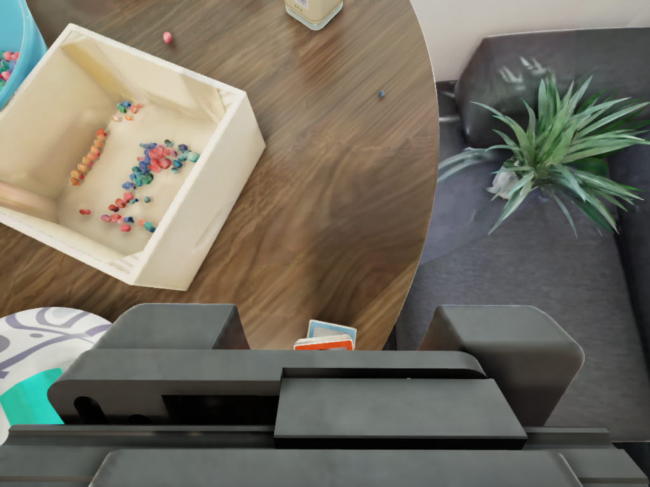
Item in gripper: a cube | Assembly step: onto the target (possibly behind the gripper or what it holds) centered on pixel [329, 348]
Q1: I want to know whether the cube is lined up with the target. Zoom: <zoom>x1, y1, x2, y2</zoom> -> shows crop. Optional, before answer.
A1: <zoom>240, 280, 380, 420</zoom>
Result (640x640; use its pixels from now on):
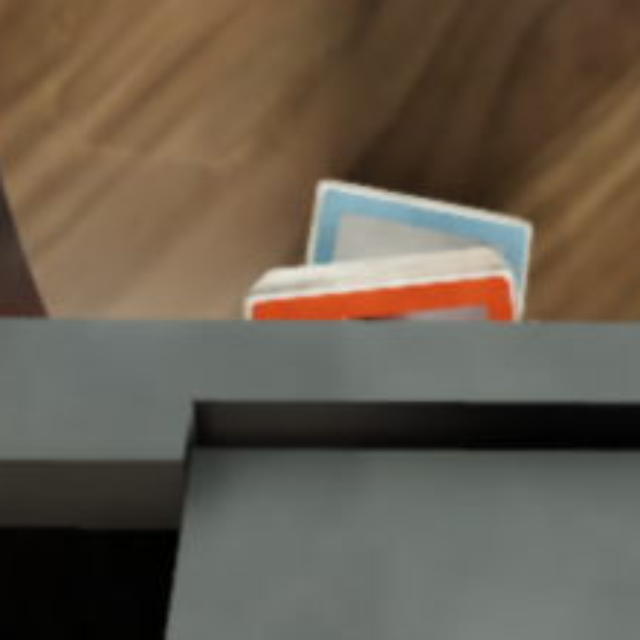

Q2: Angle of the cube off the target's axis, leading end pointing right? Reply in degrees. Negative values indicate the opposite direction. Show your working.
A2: Leading end at (391, 381)
10 mm back along its center line: (392, 399)
If it were straight, that would be at (391, 397)
The difference has a component of 0.9 px right
At about 8.39 px/mm, that's 0.9 / 8.39 = 0.1 mm
Its tail end leans asin(0.1 / 10) = 1° that way, so its leading end points left
=> -1

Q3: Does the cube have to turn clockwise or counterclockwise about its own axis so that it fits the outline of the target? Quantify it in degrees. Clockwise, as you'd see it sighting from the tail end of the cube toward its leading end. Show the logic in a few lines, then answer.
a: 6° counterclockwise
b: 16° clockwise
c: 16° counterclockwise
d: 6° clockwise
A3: Across its leading end, its midline runs from (275, 394) to (507, 367)
Matched to the target, that would run from (276, 359) to (506, 402)
So it's rolled about 16° counterclockwise
=> b

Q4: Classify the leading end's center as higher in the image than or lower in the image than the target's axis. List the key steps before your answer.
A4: Leading end at (391, 381), target at (410, 313)
Gap along the axis ≈ 7.0 mm
Pushed straight on, it lands at (391, 370)
Its miss has a component of 57.7 px toward the bottom of the picture
Scale that way ≈ 8.04 px/mm
Offset = 57.7 / 8.04 = 7.2 mm
=> Lower

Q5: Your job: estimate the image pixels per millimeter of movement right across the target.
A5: 7.5
